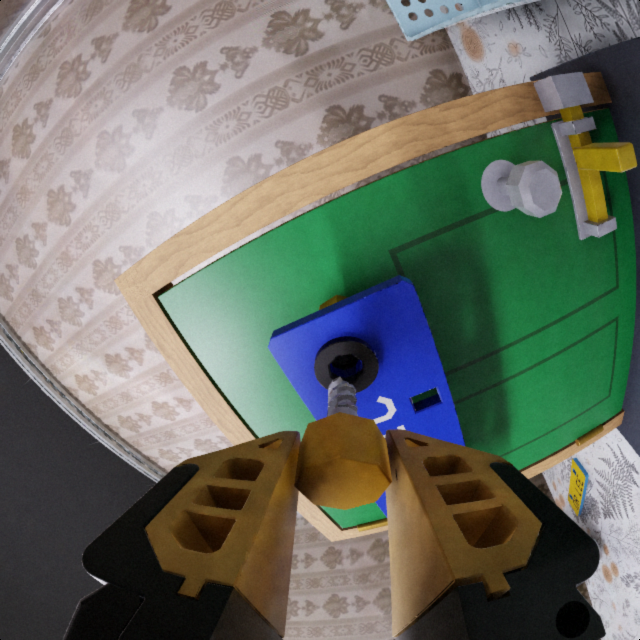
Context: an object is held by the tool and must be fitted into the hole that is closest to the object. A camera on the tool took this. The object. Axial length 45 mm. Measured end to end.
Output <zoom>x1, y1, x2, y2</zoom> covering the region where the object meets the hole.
<zoom>280, 340, 430, 490</zoom>
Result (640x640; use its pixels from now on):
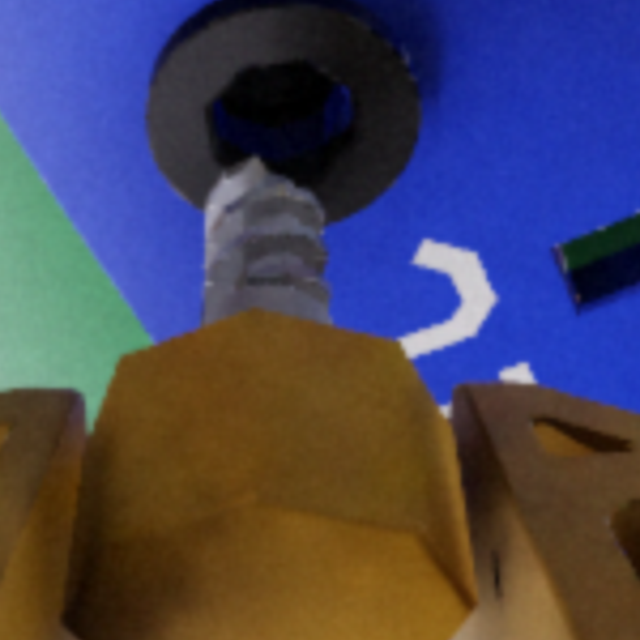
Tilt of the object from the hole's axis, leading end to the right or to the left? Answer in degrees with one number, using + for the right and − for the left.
0.6
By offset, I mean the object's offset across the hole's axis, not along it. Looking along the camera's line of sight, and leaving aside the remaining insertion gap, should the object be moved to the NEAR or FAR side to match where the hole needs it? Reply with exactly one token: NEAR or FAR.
NEAR
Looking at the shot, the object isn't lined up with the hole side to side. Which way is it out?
Left
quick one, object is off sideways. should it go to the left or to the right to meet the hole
to the right
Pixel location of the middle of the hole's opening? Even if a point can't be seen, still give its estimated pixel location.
[283, 126]
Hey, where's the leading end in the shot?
[264, 198]
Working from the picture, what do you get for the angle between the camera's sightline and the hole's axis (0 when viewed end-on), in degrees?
33.9
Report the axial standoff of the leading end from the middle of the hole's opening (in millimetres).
2.6
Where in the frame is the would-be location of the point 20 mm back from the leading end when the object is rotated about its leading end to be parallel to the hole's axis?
[269, 356]
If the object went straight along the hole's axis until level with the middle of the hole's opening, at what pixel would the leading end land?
[264, 180]
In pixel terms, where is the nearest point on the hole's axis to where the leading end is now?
[284, 143]
